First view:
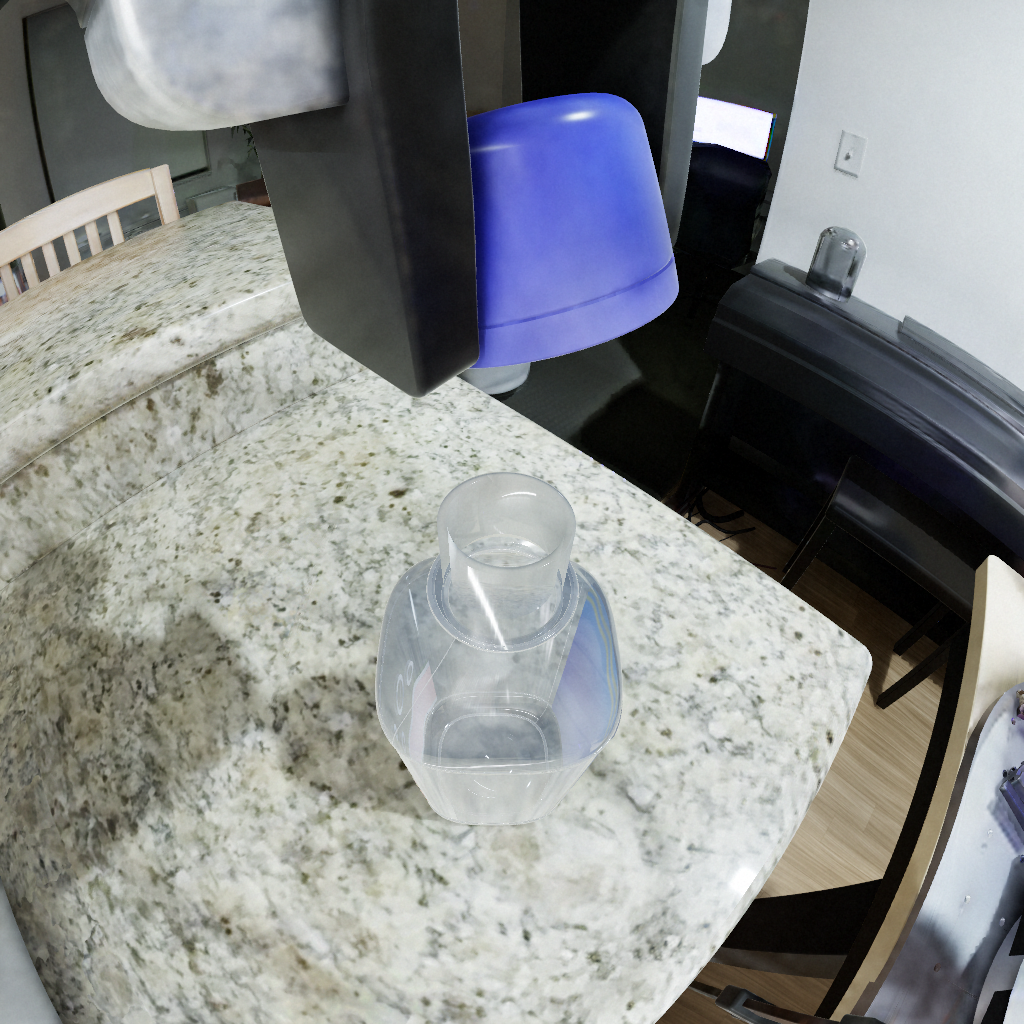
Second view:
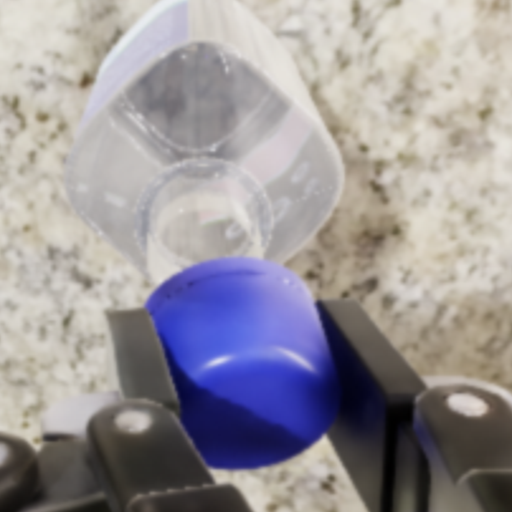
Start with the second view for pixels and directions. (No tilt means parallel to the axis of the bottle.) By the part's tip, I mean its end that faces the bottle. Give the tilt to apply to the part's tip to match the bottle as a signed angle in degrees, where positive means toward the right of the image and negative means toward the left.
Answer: +7°
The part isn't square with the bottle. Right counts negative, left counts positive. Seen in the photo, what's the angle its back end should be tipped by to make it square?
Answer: 7°
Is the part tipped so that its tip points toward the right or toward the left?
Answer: Its tip points toward the left.
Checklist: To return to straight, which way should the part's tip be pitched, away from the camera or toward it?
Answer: The tip should be pitched 19° away from the camera.
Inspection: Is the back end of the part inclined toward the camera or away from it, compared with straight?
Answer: The back end is inclined 19° away from the camera.
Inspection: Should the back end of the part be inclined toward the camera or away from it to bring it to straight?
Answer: The back end should be inclined 19° toward the camera.
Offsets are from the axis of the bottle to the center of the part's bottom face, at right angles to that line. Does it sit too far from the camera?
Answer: No.
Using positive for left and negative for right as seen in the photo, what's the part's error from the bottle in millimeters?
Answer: -3.2 mm
